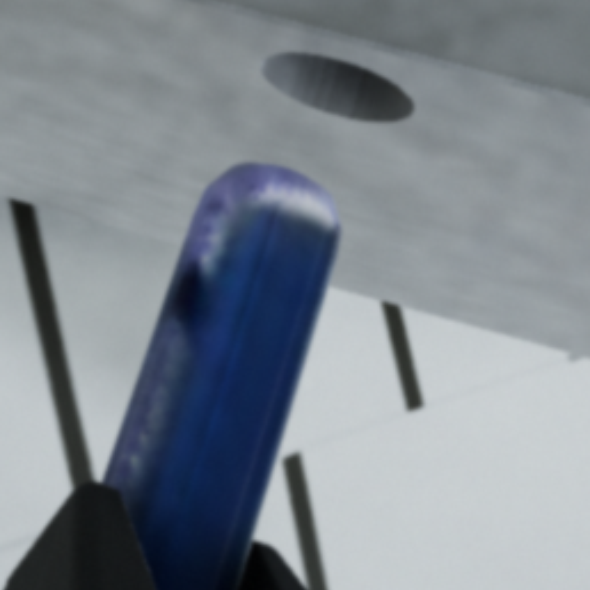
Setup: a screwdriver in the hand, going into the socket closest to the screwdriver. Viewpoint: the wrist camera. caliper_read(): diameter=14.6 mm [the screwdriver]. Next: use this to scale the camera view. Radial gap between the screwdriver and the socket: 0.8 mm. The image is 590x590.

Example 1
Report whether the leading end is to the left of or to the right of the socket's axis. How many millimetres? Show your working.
Leading end at [284, 177], socket at [337, 88]
Gap along the axis ≈ 10.5 mm
Pushed straight in, it lands at [313, 81]
Its miss has a component of 24.2 px left
Scale that way ≈ 9.84 px/mm
Offset = 24.2 / 9.84 = 2.5 mm
Final answer: 2.5 mm left
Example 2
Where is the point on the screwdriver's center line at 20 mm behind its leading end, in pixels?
[222, 369]
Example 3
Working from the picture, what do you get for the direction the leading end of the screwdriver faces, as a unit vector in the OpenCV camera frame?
[0.26, -0.87, 0.42]
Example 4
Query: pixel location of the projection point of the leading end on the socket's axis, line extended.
[308, 184]
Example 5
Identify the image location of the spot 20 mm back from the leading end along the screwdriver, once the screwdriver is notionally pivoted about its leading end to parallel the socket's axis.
[223, 372]
